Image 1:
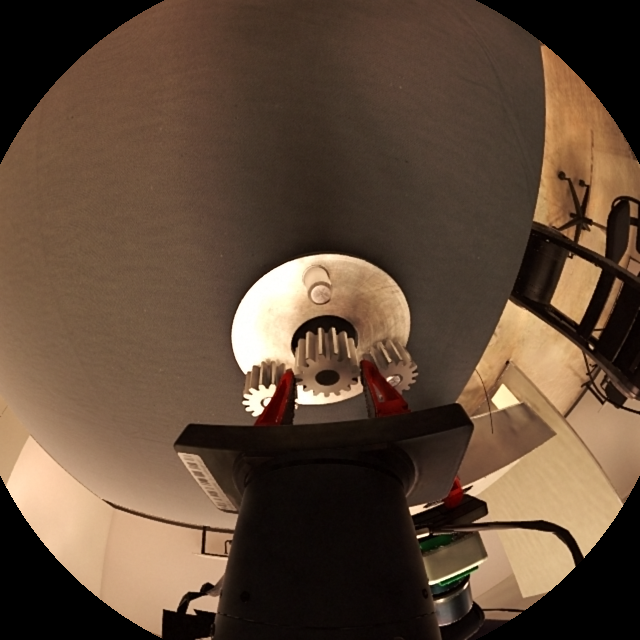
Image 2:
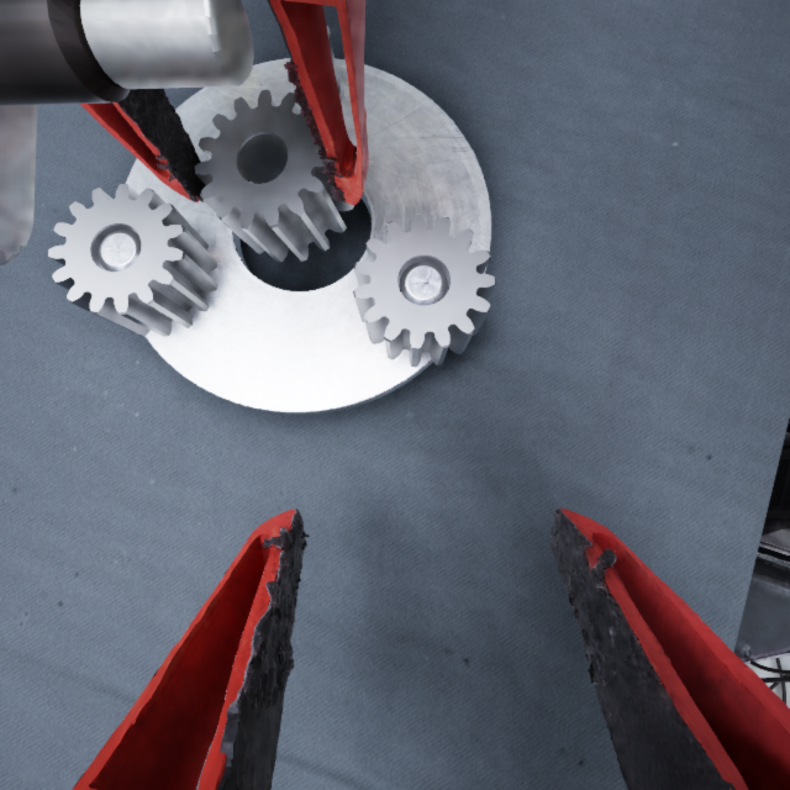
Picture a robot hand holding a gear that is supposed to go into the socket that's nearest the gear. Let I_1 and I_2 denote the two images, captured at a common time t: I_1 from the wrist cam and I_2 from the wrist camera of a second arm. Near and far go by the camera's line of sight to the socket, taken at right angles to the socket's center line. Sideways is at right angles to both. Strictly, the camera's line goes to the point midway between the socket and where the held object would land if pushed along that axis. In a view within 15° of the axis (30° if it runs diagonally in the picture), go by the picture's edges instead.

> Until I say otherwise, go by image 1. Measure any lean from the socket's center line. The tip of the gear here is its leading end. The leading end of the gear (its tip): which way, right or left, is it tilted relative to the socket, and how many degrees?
Right, 7°
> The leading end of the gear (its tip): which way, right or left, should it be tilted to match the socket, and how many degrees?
Left, 7°
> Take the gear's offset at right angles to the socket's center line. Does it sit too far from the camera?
No.
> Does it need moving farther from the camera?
Yes.
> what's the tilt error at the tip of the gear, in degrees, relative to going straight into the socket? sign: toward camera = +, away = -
+3°
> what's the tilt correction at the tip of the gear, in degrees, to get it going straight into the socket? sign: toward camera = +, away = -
-3°
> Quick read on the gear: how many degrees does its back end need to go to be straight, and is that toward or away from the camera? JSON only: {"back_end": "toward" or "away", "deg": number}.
{"back_end": "toward", "deg": 3}
